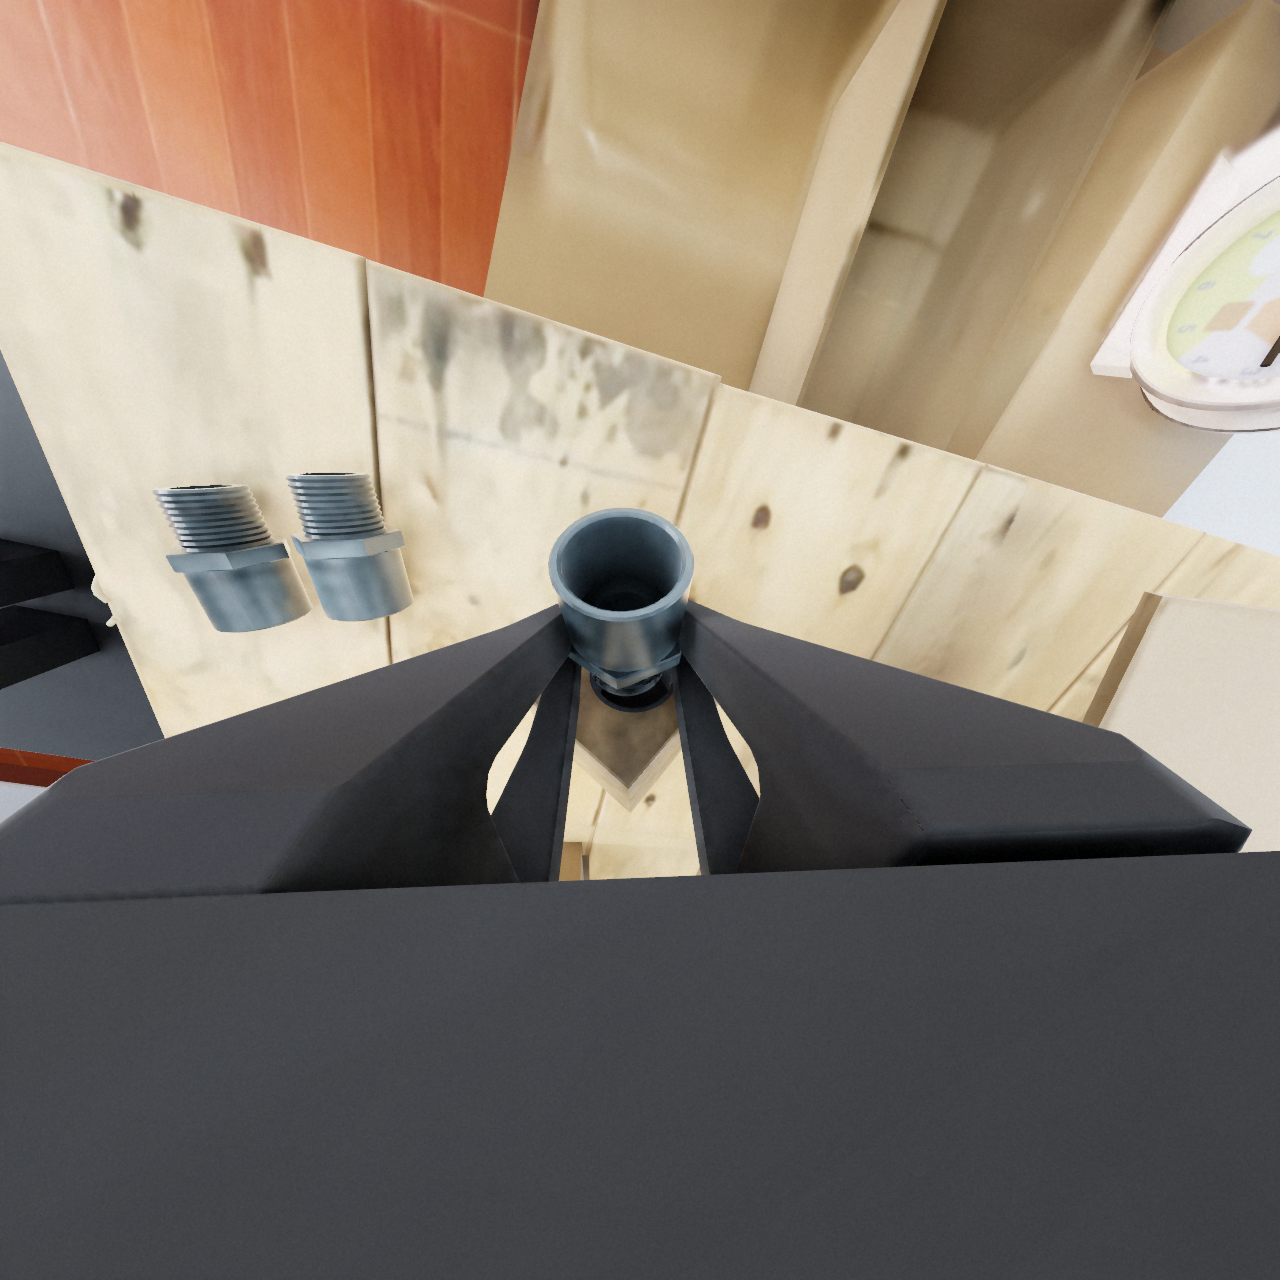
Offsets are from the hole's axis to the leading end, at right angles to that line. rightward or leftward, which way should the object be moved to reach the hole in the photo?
rightward

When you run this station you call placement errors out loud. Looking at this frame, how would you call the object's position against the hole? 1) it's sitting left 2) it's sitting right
1

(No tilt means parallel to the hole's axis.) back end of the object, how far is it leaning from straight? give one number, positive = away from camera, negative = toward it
-10°
